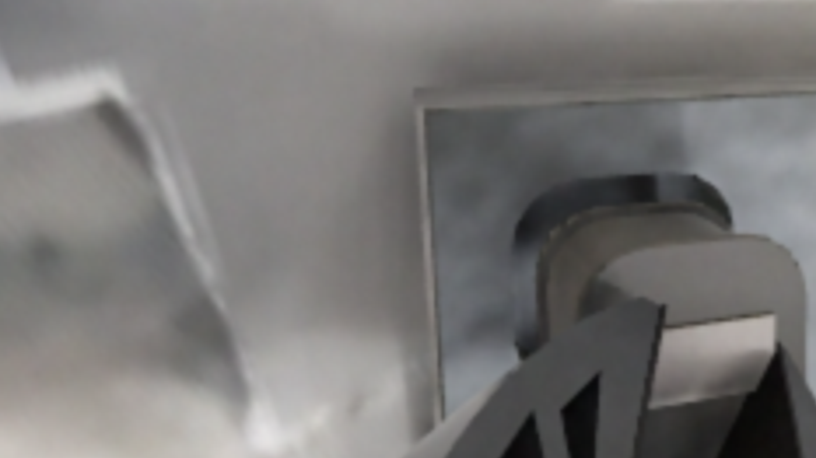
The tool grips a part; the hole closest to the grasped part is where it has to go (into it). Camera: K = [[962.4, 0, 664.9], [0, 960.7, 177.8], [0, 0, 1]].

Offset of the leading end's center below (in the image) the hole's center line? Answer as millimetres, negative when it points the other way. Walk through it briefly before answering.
Leading end at x=640, y=306, hole at x=627, y=285
Gap along the axis ≈ 10.4 mm
Pushed straight in, it lands at x=619, y=279
Its miss has a component of 7.3 px up in the image
Scale that way ≈ 6.78 px/mm
Offset = 7.3 / 6.78 = 1.1 mm
Answer: -1.1
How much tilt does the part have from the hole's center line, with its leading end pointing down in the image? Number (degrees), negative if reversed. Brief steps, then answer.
Leading end at x=640, y=306
20 mm back along its center line: x=697, y=359
If it were straight, that would be at x=691, y=371
The difference has a component of 10.9 px up in the image
At about 8.42 px/mm, that's 10.9 / 8.42 = 1.3 mm
Its back end leans asin(1.3 / 20) = 4° that way, so its leading end points down in the image
Answer: +4
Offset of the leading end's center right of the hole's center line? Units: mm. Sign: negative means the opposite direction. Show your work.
Leading end at x=640, y=306, hole at x=627, y=285
Gap along the axis ≈ 10.4 mm
Pushed straight in, it lands at x=619, y=279
Its miss has a component of 7.9 px left
Scale that way ≈ 7.01 px/mm
Offset = 7.9 / 7.01 = 1.1 mm
Answer: -1.1
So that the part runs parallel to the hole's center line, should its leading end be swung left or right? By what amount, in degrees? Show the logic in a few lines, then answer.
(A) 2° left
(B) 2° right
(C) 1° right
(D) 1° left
Leading end at x=640, y=306
20 mm back along its center line: x=697, y=359
If it were straight, that would be at x=691, y=371
The difference has a component of 6.5 px right
At about 8.74 px/mm, that's 6.5 / 8.74 = 0.7 mm
Its back end leans asin(0.7 / 20) = 2° that way, so its leading end points left
Answer: B
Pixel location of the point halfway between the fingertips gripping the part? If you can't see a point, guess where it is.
x=685, y=340
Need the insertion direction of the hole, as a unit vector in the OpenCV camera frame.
[-0.30, -0.24, 0.92]
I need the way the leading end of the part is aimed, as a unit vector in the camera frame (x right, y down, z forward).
[-0.34, -0.17, 0.93]
